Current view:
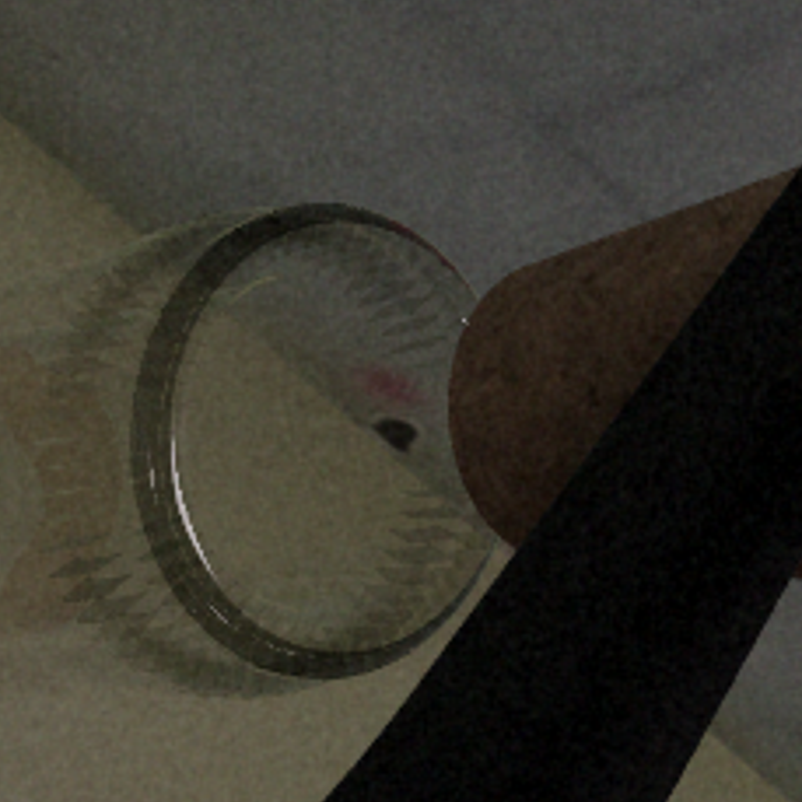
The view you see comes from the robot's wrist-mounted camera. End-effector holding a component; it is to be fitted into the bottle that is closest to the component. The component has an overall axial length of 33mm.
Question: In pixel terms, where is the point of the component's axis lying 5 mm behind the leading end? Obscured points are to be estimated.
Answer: (615, 401)
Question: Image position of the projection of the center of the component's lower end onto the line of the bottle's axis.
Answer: (503, 405)
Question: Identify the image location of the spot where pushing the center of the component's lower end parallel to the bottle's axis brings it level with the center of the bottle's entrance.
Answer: (405, 434)
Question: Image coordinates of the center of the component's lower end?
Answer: (553, 410)
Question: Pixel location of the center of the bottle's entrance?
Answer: (354, 429)
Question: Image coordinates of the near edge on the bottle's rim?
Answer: (190, 455)
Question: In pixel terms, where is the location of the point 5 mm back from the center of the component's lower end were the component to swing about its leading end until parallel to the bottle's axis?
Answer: (615, 400)
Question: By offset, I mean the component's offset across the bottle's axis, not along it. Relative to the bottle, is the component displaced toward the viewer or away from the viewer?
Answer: Away from the viewer
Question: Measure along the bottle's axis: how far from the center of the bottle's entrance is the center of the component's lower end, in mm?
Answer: 13.1 mm
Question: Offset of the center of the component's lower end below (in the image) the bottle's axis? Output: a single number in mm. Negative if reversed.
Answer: 0.7
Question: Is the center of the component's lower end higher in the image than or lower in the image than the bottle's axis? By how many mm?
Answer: 0.7 mm lower
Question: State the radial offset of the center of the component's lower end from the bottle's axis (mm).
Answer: 3.8
